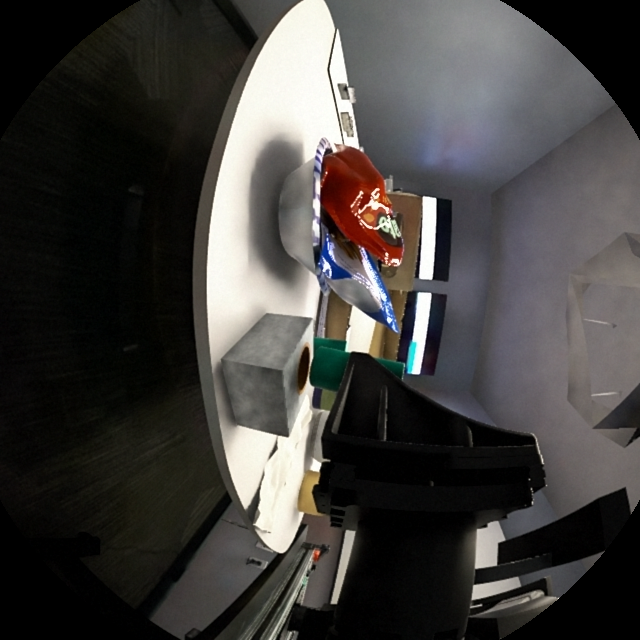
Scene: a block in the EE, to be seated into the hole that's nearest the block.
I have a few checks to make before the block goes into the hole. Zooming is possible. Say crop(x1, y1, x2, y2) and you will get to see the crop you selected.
crop(270, 300, 370, 400)
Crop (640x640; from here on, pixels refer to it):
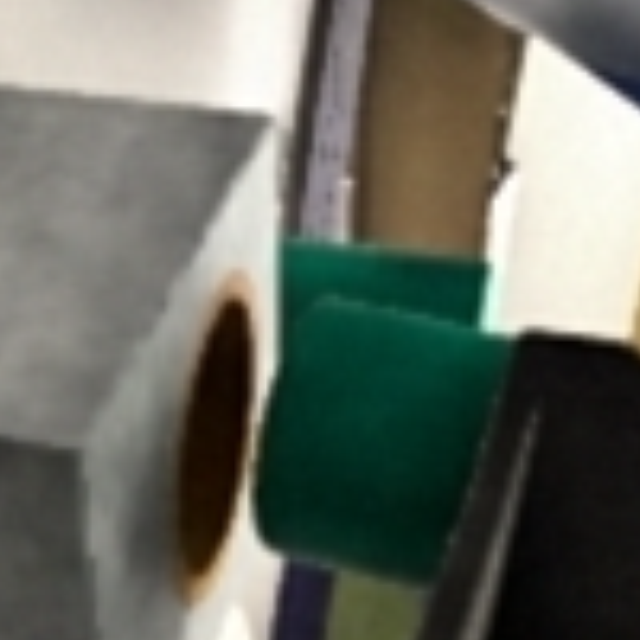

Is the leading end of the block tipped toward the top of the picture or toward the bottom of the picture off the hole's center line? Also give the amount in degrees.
up, 5°

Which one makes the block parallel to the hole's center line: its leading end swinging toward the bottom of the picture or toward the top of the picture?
down

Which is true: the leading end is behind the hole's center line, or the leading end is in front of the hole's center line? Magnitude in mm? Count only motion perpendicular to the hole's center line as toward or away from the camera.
Unclear from this view: somewhere between 8.0 mm in front and 6.0 mm behind. I'd look again from closer, or from another side.

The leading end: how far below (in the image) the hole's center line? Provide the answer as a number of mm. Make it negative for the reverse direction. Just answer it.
-2.8

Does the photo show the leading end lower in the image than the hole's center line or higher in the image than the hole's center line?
higher

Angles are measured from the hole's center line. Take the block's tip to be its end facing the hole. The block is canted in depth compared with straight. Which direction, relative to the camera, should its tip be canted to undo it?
Toward the camera

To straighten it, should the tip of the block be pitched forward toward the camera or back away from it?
The tip should be pitched forward toward the camera.
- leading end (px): (298, 424)
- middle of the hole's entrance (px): (219, 438)
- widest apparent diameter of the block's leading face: 263 px
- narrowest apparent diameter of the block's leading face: 77 px
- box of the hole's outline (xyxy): [177, 296, 254, 578]
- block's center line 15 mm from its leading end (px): (427, 454)
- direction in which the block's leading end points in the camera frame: [-0.94, -0.17, 0.31]
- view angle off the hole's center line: 77°
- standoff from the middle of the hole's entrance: 9.3 mm
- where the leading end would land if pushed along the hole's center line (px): (218, 413)
